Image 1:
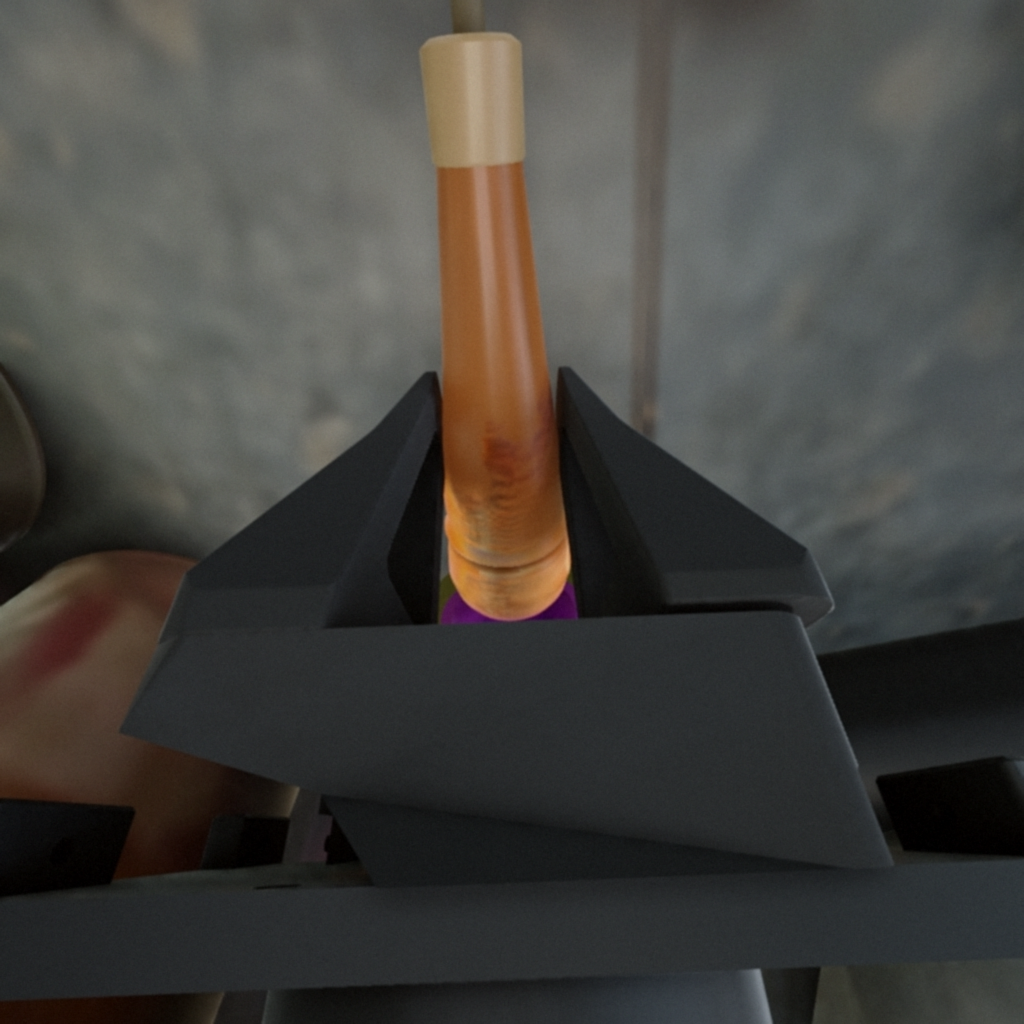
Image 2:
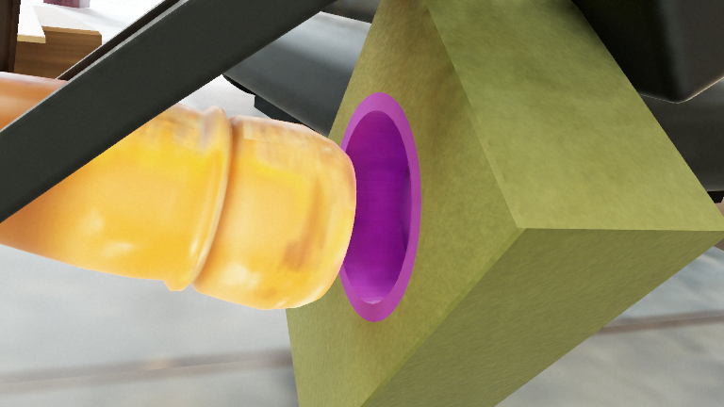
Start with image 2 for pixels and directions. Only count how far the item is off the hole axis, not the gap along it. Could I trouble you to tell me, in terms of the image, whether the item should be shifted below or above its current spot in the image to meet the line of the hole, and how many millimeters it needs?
Above, 4.3 mm

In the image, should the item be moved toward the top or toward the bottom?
Top

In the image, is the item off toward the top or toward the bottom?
Bottom

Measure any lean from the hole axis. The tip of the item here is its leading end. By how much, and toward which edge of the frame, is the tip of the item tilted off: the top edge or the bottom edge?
11° toward the bottom edge

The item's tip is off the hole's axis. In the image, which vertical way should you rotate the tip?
Up

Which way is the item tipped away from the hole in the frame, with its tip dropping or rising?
dropping

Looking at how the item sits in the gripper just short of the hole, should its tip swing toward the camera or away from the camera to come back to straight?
Its tip should swing 3° toward the camera.

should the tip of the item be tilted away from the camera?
no

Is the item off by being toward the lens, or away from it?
Away from the lens, 1.7 mm.

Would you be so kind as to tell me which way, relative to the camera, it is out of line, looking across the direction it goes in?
Away from the camera

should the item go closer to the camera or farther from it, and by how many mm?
closer to the camera, 1.7 mm
